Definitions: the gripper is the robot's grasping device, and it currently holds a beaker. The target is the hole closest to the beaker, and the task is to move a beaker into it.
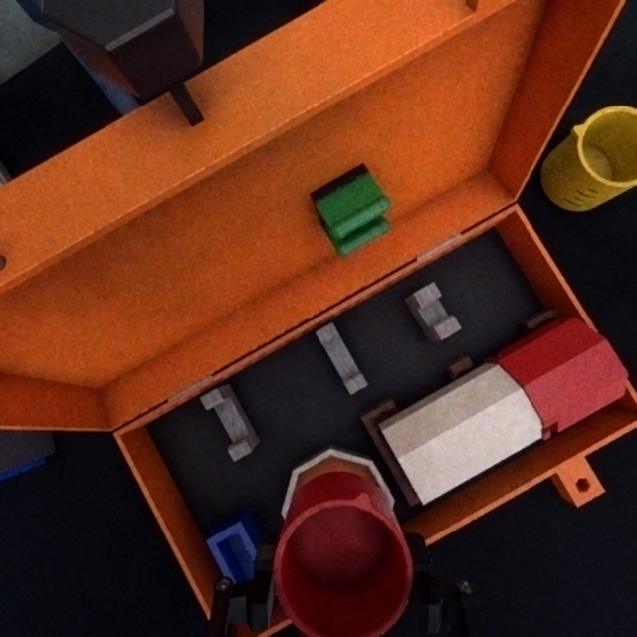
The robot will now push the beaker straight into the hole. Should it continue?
No. Shift the beaker 1.1 mm left and 9.1 mm farther from the camera. Then guide it straight in.
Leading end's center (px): (340,528)
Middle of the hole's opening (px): (337,507)
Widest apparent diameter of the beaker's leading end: 117 px
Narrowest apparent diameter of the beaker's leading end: 111 px
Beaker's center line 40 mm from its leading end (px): (342,569)
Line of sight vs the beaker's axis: 22°
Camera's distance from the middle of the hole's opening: 28.2 cm
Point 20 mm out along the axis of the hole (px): (337,520)
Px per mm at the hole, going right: 1.6
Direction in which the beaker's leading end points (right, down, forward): [0.03, 0.10, 1.00]
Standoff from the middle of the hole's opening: 50.9 mm
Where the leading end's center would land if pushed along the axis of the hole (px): (339,492)
